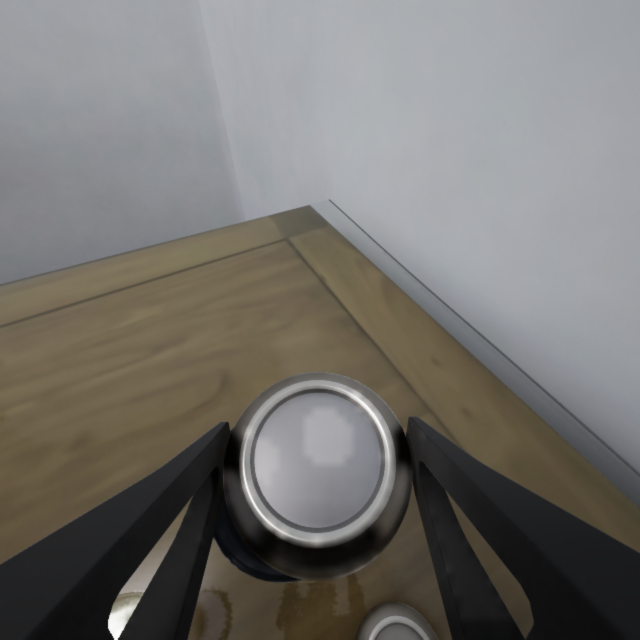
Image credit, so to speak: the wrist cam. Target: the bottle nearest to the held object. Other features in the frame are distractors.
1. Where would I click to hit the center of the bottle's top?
(287, 474)
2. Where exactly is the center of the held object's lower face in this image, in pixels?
(317, 460)
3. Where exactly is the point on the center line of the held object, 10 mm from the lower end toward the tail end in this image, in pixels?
(317, 452)
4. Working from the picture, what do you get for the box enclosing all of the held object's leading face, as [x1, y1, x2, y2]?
[225, 378, 409, 580]
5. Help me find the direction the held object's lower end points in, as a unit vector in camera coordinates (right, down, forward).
[0.00, 0.62, 0.79]
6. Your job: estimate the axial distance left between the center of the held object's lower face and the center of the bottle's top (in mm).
7.0 mm
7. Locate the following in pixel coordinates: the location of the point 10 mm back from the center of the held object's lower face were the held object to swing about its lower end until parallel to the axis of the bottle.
(317, 450)
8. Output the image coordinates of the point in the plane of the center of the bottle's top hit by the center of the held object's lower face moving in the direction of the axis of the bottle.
(318, 466)
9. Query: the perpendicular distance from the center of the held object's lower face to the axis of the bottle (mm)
11.4 mm
